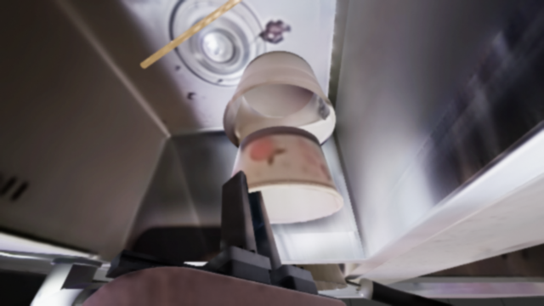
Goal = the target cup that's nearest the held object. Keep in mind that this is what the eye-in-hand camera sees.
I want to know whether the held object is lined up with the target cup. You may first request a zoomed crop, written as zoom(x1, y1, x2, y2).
zoom(190, 50, 370, 230)
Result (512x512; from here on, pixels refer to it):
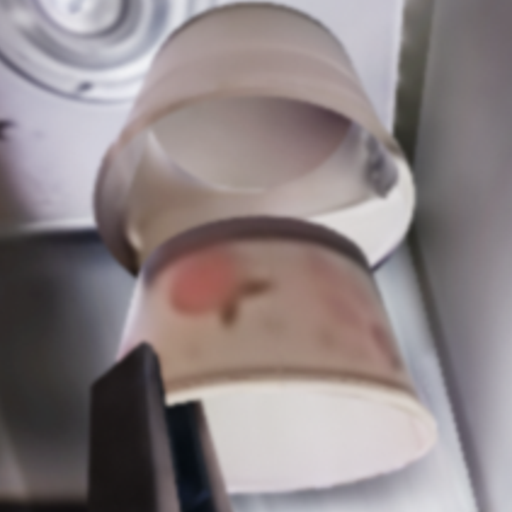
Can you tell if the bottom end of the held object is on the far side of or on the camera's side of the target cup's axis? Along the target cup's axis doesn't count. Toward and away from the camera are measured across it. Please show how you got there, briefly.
Leading end at (254, 288), target cup at (252, 223)
Gap along the axis ≈ 27.8 mm
Pushed straight in, it lands at (253, 236)
Its miss has a component of 12.7 px away from the camera
Scale that way ≈ 1.62 px/mm
Offset = 12.7 / 1.62 = 7.8 mm
Final answer: far side
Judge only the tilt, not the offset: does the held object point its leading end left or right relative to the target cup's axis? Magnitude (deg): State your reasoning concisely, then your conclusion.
Leading end at (254, 288)
50 mm back along its center line: (260, 408)
If it were straight, that would be at (256, 404)
The difference has a component of 3.4 px right
At about 2.88 px/mm, that's 3.4 / 2.88 = 1.2 mm
Its back end leans asin(1.2 / 50) = 1° that way, so its leading end points left
Final answer: left, 1 deg
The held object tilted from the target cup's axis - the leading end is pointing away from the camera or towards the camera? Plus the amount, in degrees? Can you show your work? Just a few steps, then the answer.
Leading end at (254, 288)
50 mm back along its center line: (260, 408)
If it were straight, that would be at (256, 404)
The difference has a component of 5.2 px away from the camera
At about 1.25 px/mm, that's 5.2 / 1.25 = 4.2 mm
Its back end leans asin(4.2 / 50) = 5° that way, so its leading end points towards the camera
Final answer: towards, 5 deg
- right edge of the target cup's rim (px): (403, 220)
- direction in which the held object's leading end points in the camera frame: [-0.02, -0.85, 0.53]
